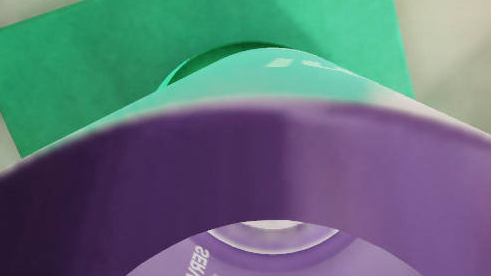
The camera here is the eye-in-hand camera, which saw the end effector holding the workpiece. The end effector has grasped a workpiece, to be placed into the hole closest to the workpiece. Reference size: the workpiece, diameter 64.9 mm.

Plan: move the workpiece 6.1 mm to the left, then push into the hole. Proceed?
No. Swing the workpiece's rear end 3° further from the camera, pivoting on its leading end. Then make that move, and push it straight in.

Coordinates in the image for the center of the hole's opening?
(251, 155)

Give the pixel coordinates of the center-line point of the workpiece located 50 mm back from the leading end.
(272, 227)

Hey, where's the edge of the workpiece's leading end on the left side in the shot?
(184, 154)

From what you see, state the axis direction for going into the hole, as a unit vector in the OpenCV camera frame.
[0.02, -0.26, 0.96]

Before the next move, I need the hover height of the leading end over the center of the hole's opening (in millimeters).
2.5 mm

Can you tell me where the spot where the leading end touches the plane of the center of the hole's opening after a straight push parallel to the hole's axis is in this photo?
(271, 154)
